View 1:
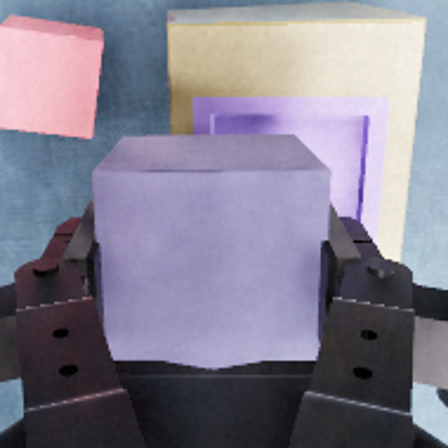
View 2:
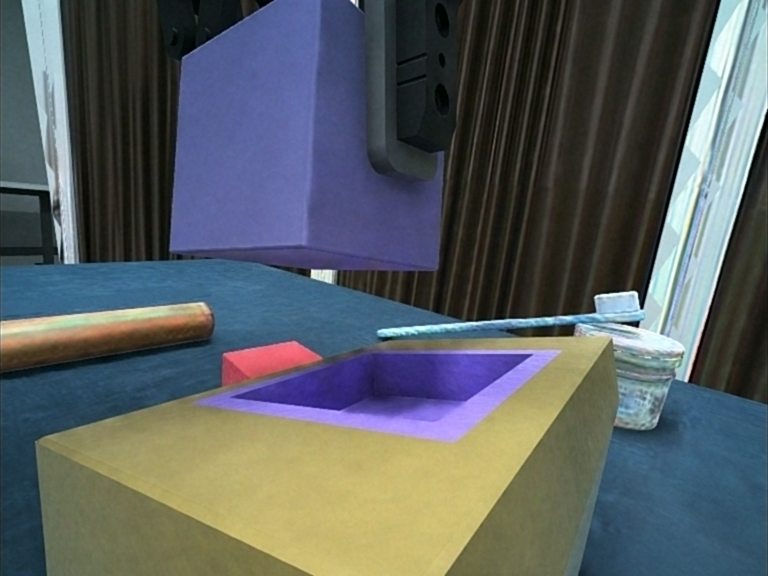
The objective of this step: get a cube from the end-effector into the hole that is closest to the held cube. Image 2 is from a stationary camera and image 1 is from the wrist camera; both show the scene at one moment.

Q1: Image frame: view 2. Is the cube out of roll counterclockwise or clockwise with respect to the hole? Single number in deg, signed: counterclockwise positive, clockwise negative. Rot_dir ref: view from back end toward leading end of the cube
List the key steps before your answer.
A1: Across its leading end, its midline runs from (224, 251) to (368, 270)
Matched to the hole, that would run from (224, 251) to (368, 270)
So it's rolled about 0°
Answer: 0
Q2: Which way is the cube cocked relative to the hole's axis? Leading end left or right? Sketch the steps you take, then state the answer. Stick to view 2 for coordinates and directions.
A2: Leading end at (310, 262)
50 mm back along its center line: (321, 76)
If it were straight, that would be at (291, 77)
The difference has a component of 30.5 px right
At about 3.77 px/mm, that's 30.5 / 3.77 = 8.1 mm
Its back end leans asin(8.1 / 50) = 9° that way, so its leading end points left
Answer: Left
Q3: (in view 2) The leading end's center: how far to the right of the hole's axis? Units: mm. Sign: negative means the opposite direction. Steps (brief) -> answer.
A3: Leading end at (310, 262), hole at (390, 374)
Gap along the axis ≈ 29.0 mm
Pushed straight in, it lands at (322, 371)
Its miss has a component of 67.8 px left
Scale that way ≈ 4.05 px/mm
Offset = 67.8 / 4.05 = 16.7 mm
Answer: -16.7
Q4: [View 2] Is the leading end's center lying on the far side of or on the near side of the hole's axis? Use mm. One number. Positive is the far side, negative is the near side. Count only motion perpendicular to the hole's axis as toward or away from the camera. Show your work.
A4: View 2: leading end at (310, 262), hole at (390, 374)
View 1: leading end at (209, 218), hole at (285, 188)
Let g be the gap along the axis, d the offset away from view 2's camera, and s the offset to the right in view 2
s ≈ -16.7 mm
In view 2 it looks 31.1 mm out along the axis: 0.98 g + 0.2 d + 0.02 s = 31.1
In view 1 it looks 8.9 mm out along the axis: 0.33 g - 0.72 d - 0.61 s = 8.9
Solving: g = 29.0 mm, d = 15.1 mm
Answer: +15.1
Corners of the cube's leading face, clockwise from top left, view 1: (122, 135), (296, 133), (290, 295), (129, 295)
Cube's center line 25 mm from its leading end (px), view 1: (209, 245)
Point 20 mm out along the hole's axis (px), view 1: (285, 210)
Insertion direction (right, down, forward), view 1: [0.17, -0.35, 0.92]
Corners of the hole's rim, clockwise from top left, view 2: (228, 397), (371, 353), (534, 354), (435, 422)
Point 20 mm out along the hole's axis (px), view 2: (381, 288)
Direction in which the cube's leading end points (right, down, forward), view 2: [-0.06, 1.00, -0.02]
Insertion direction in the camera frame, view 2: [0.11, 0.99, -0.02]
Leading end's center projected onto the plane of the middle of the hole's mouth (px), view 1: (219, 186)
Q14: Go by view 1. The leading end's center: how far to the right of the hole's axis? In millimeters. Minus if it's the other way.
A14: -22.2
